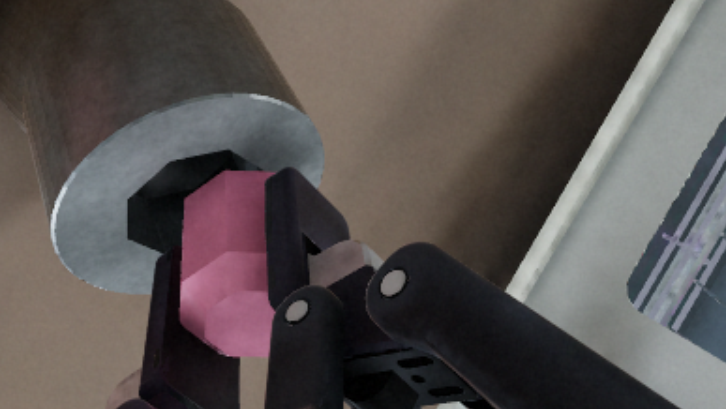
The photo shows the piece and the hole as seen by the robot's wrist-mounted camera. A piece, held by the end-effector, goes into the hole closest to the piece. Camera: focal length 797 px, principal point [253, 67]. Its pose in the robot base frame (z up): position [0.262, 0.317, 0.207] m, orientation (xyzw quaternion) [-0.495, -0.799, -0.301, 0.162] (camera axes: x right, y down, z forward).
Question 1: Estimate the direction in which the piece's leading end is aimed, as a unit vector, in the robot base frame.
[-0.40, 0.35, -0.85]
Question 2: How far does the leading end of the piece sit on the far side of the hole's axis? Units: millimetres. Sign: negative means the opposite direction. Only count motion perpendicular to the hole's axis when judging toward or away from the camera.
3.3
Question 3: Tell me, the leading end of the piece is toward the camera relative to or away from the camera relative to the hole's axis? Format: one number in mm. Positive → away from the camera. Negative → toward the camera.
3.3
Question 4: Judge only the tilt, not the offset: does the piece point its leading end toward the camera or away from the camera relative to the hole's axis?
Away
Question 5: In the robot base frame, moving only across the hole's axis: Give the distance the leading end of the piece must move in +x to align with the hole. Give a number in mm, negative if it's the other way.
5.1
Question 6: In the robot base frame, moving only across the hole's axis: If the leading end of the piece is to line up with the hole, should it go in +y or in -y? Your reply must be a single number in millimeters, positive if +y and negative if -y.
-7.8
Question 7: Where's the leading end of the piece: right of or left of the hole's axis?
Right
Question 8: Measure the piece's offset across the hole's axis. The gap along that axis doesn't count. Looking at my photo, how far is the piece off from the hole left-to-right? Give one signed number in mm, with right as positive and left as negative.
+8.9 mm
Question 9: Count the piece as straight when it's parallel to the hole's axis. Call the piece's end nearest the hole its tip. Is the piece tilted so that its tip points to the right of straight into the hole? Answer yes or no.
yes
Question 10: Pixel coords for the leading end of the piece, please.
[246, 219]
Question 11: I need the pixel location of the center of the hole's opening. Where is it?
[196, 204]
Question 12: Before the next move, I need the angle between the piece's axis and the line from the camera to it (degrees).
42°
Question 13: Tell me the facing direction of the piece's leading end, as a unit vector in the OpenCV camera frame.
[-0.05, -0.51, 0.86]
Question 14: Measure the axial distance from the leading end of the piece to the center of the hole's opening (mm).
7.3 mm
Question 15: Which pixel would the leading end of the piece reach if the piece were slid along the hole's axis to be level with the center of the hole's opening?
[235, 196]
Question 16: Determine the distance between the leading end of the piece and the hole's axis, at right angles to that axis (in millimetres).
9.5 mm
